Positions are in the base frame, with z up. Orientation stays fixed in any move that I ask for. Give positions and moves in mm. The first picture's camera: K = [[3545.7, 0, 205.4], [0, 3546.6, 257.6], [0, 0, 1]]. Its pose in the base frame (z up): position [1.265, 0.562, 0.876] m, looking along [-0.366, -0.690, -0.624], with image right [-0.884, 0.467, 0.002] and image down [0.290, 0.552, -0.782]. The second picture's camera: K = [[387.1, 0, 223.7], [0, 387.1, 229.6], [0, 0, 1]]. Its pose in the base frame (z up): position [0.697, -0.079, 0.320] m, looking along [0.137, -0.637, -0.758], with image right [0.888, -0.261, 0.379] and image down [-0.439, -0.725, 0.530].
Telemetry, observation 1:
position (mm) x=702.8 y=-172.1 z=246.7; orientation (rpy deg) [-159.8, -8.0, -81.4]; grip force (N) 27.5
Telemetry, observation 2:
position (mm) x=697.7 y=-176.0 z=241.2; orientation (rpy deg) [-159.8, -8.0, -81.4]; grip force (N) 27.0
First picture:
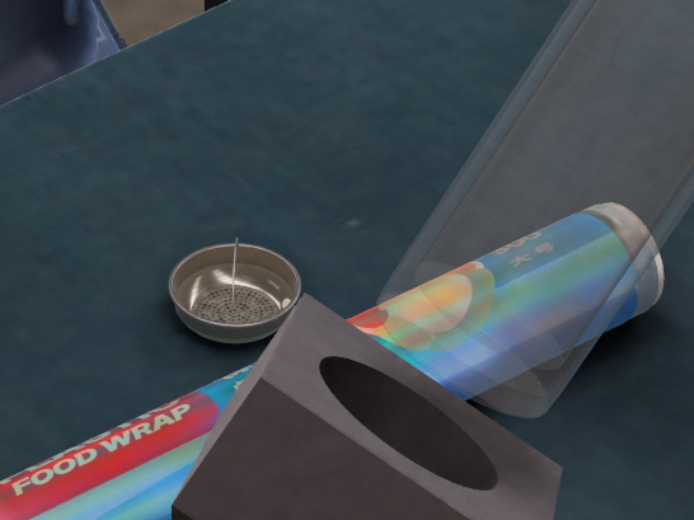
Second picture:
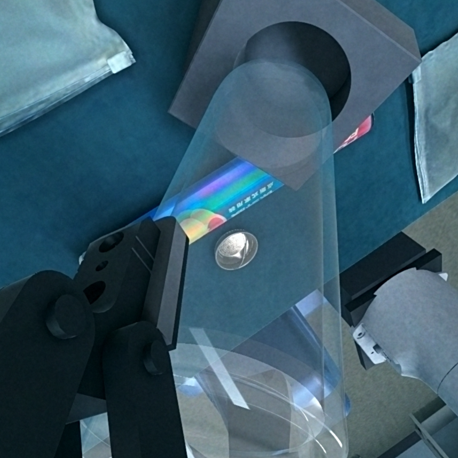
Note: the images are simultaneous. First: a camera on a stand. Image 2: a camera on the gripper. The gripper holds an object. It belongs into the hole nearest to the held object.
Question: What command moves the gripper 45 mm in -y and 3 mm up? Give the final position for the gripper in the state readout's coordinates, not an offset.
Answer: x=697.7 y=-221.0 z=244.2
